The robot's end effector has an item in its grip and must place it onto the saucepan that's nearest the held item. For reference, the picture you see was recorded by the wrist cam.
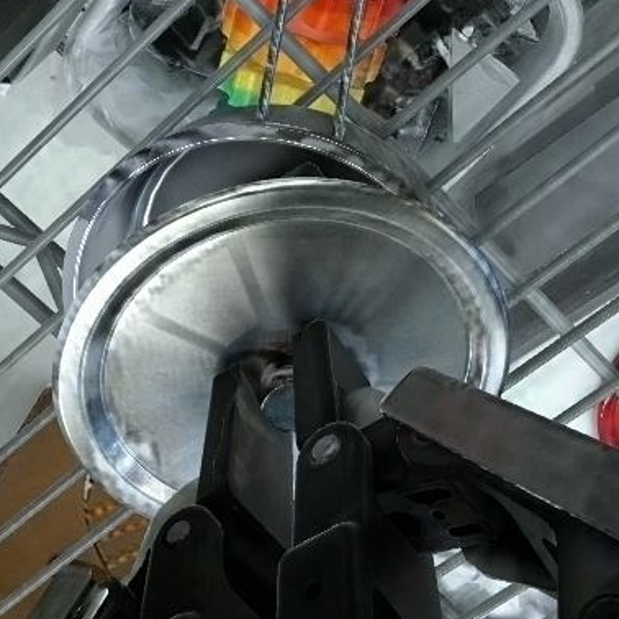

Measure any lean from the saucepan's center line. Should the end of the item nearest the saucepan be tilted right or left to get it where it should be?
right

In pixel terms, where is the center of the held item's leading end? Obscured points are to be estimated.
[291, 371]

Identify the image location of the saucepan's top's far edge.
[213, 471]

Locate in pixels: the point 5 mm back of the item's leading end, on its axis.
[293, 387]

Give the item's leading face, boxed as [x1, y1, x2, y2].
[54, 175, 509, 535]

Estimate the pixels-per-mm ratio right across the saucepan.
4.1

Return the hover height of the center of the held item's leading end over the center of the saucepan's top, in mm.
19.0

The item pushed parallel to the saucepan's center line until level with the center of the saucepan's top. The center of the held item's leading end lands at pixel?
[305, 321]

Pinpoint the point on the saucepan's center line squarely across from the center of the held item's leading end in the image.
[243, 365]
